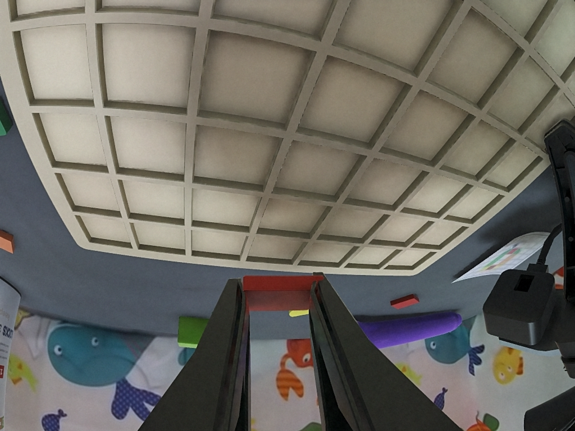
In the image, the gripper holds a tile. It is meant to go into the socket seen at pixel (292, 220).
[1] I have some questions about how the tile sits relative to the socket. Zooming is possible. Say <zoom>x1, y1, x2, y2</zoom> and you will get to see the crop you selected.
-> <zoom>130, 130, 350, 350</zoom>
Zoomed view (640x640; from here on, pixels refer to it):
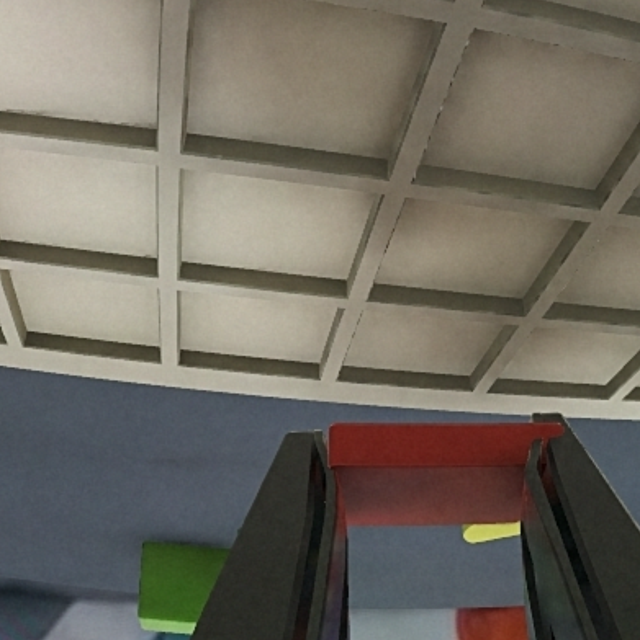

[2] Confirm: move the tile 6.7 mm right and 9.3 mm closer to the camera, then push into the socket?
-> No. That move goes the wrong way. Roll the tile 8° clockwise, as seen from its tail end. Move the tile 6.7 mm right and 9.3 mm farther from the camera. Then guide it straight in.

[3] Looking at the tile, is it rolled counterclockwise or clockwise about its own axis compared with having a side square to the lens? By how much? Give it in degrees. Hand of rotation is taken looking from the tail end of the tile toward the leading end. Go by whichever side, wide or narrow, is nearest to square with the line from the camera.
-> clockwise, 8°

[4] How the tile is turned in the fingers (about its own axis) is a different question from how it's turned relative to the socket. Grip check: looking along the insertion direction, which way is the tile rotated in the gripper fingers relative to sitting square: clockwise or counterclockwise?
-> Clockwise

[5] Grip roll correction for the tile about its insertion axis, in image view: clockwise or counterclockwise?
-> counterclockwise
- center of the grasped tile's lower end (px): [434, 460]
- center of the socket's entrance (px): [472, 264]
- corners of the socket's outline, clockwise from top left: [406, 198], [589, 223], [524, 316], [366, 300]
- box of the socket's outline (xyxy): [366, 198, 589, 316]
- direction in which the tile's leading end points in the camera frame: [-0.06, -0.83, 0.55]
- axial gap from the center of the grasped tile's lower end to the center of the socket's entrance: 33.7 mm
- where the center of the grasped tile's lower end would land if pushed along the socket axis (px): [423, 230]
